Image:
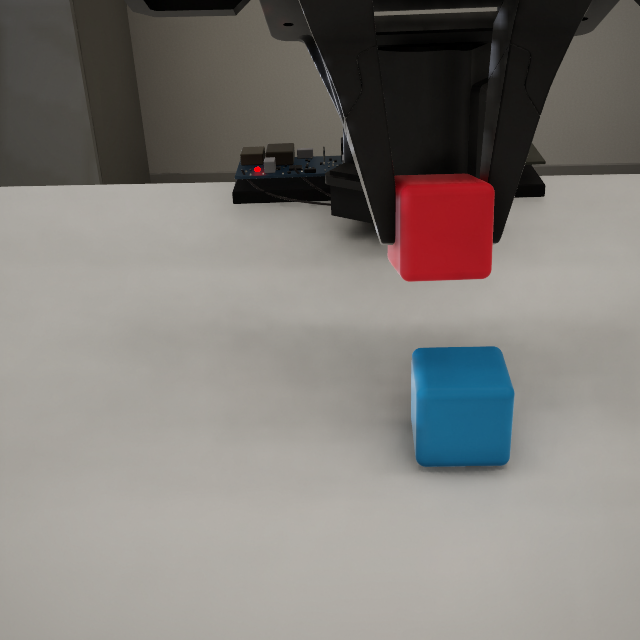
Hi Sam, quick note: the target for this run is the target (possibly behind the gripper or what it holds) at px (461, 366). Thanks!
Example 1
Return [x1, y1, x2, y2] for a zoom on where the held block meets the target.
[270, 150, 570, 450]
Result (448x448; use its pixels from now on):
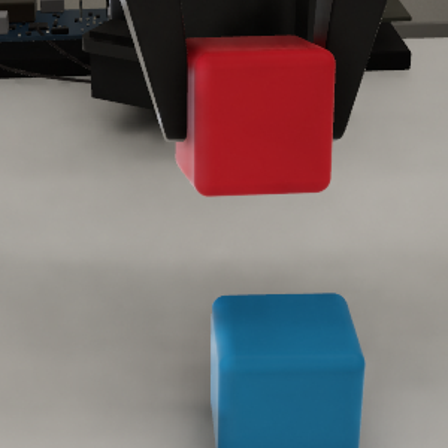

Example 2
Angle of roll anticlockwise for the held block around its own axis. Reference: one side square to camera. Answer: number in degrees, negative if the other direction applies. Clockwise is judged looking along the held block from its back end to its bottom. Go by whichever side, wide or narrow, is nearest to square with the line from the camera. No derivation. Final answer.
12

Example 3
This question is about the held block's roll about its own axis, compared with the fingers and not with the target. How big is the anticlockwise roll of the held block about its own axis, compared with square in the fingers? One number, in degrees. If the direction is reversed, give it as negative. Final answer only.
7

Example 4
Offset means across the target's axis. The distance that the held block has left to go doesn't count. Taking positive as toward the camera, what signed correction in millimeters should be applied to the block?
+12.9 mm

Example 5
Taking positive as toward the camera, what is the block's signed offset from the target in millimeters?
-12.9 mm

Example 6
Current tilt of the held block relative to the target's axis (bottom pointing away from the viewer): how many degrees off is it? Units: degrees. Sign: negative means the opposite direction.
-12

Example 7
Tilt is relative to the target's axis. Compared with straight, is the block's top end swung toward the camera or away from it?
The top end is swung away from the camera.

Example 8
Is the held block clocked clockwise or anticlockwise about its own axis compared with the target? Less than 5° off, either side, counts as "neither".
Anticlockwise
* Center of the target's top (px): (285, 322)
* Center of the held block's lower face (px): (250, 181)
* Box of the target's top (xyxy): [213, 288, 365, 359]
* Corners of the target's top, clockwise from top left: (213, 291), (343, 288), (365, 356), (222, 359)
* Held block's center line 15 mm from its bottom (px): (251, 103)
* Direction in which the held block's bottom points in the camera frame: [0.02, 0.96, 0.28]
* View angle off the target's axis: 59°
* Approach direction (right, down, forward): [0.04, 0.89, 0.46]

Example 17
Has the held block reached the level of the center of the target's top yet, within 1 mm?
No
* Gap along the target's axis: 22.9 mm
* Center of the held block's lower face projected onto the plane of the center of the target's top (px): (247, 287)
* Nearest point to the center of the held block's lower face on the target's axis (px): (290, 212)
